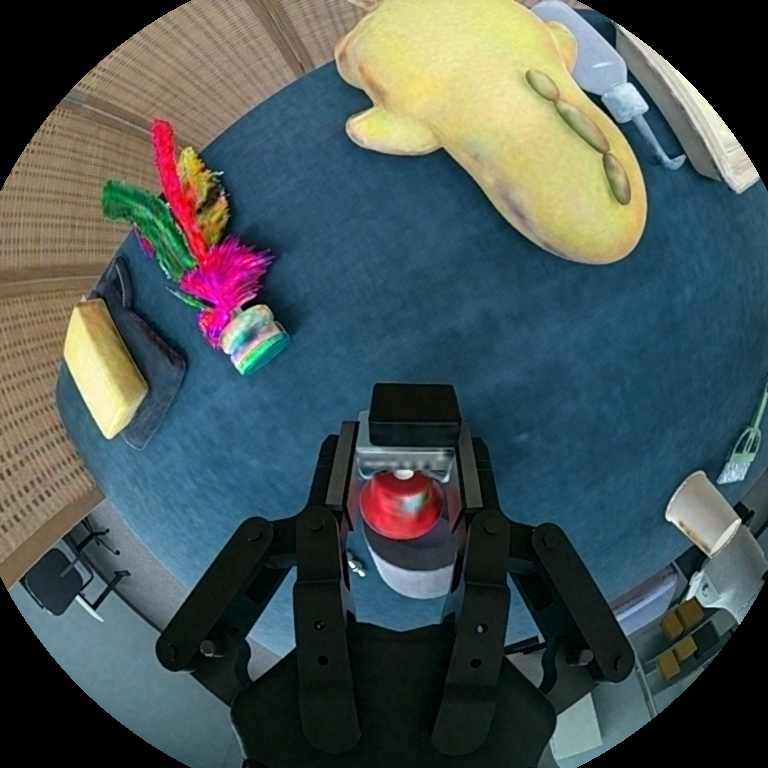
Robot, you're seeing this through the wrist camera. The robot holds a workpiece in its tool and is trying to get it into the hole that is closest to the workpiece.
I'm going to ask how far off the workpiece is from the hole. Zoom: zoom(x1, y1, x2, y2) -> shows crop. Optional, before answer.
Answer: zoom(260, 330, 510, 580)
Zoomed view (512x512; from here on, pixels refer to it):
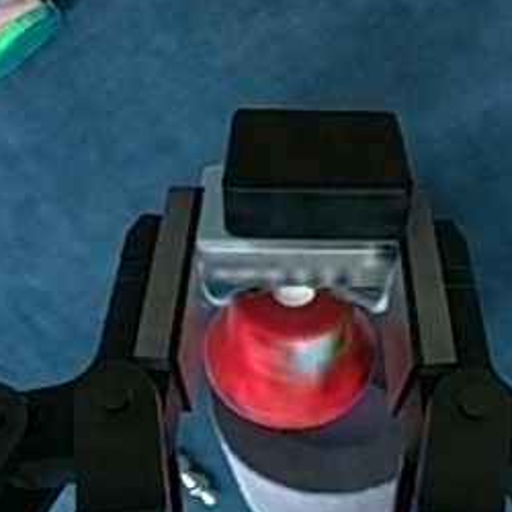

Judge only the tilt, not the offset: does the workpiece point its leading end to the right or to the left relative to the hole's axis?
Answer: Left

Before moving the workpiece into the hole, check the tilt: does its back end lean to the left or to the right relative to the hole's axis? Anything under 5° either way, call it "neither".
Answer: Right

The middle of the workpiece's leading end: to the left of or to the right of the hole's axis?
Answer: Left

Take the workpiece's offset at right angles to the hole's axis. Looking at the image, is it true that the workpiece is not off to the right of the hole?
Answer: Yes

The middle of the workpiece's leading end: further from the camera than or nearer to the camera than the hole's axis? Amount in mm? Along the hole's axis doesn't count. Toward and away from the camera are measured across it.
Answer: 4 mm nearer

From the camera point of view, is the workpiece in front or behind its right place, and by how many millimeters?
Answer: In front, 4 mm
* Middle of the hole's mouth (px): [334, 380]
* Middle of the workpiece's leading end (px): [289, 358]
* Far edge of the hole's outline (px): [326, 321]
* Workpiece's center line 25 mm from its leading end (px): [293, 293]
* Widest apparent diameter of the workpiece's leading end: 164 px
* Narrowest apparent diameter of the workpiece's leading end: 134 px
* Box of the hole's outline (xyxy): [258, 321, 410, 448]
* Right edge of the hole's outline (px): [409, 369]
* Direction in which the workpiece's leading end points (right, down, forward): [0.01, 0.83, 0.55]
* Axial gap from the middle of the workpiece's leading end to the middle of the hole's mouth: 20 mm
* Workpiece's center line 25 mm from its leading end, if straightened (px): [278, 293]
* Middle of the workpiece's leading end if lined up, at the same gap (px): [331, 340]
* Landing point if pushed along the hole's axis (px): [296, 398]
